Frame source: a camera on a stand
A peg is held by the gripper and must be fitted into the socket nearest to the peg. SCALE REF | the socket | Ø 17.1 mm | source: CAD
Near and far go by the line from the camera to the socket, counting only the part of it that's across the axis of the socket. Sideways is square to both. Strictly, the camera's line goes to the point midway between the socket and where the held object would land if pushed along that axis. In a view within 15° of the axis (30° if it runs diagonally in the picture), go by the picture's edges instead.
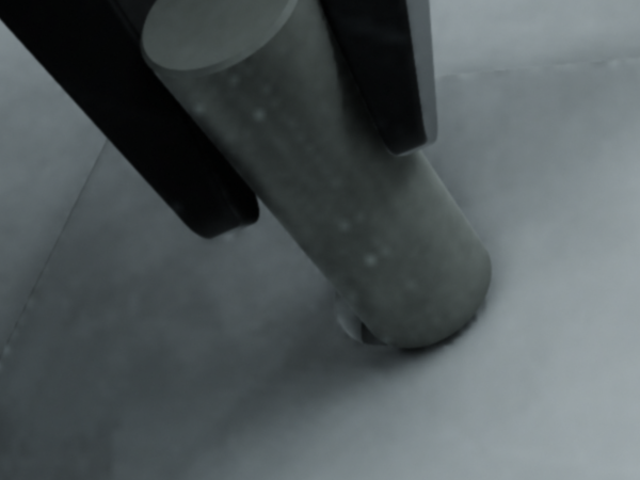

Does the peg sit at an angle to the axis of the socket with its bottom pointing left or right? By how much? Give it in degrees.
Left, 0.7°
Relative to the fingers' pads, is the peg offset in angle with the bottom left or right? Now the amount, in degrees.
Right, 1.5°
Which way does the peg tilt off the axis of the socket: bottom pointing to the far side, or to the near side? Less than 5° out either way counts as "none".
none
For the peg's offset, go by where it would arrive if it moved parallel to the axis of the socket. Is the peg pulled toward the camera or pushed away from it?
pulled
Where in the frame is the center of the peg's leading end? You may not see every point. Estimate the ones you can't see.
(428, 287)
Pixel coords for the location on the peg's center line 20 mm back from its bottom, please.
(354, 190)
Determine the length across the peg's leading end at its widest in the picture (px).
142 px
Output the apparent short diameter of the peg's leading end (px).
105 px
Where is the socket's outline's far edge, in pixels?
(369, 238)
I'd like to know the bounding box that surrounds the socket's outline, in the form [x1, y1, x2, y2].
[335, 218, 468, 344]
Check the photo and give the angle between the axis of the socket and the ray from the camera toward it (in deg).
42.6°
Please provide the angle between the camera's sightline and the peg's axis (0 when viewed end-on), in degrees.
40.5°
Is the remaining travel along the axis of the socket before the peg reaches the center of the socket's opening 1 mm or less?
Yes
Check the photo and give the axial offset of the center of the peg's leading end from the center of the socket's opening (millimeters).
1 mm
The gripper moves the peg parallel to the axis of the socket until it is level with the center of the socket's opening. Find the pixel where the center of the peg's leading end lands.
(430, 291)
